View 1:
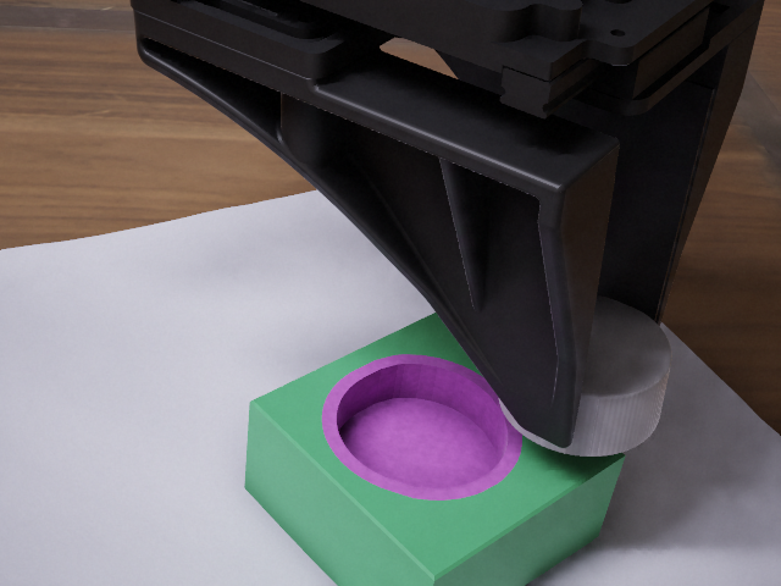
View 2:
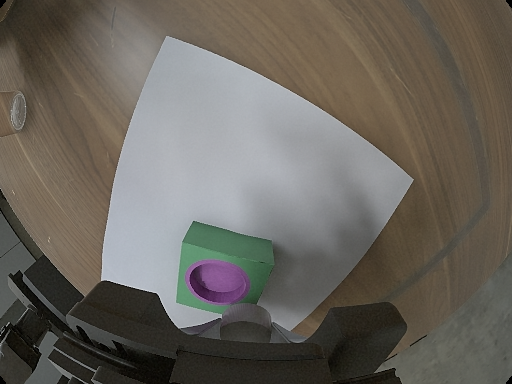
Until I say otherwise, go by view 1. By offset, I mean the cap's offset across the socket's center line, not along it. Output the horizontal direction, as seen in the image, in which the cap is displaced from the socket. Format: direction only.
right

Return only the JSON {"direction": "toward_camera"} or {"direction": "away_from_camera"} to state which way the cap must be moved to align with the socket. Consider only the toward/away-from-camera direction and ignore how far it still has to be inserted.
{"direction": "toward_camera"}

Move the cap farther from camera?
No

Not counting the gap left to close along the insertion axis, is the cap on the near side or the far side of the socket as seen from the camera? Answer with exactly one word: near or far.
far

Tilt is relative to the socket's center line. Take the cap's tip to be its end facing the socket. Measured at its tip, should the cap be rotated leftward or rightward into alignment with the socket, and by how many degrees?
Leftward, 5.2°

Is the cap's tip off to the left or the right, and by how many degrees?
The right, 5.2°
